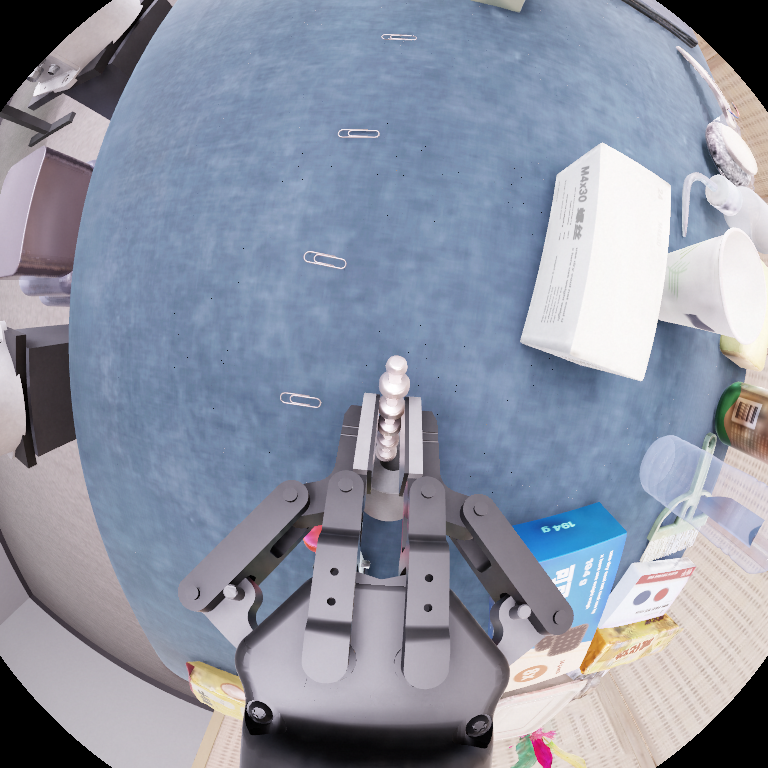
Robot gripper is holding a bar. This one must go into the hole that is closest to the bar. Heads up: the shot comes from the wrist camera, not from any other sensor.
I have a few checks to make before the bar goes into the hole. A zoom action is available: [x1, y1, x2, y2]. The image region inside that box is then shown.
[350, 380, 450, 480]
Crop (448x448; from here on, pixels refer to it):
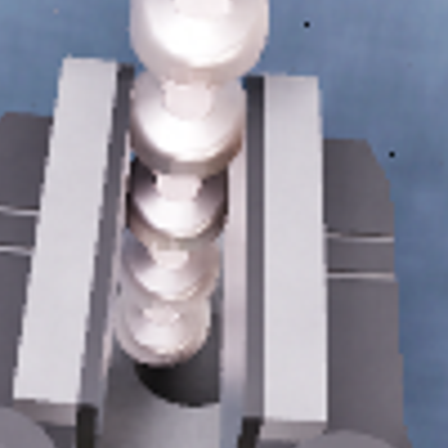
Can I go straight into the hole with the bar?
Not yet. Tilt the bar's back end 11.6° farther from the camera, pivoting on its leading end. Move the bar 4.2 mm right and 1.6 mm closer to the camera. Then slide it straight in.
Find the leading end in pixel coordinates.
x=160, y=324
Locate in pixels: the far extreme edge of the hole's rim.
x=196, y=309
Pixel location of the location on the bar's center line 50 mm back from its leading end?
x=186, y=114
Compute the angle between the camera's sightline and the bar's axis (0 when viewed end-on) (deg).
22.7°
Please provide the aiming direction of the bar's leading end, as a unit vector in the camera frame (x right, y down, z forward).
[-0.04, 0.57, 0.82]
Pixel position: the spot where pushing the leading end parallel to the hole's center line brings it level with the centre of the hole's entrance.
x=158, y=343
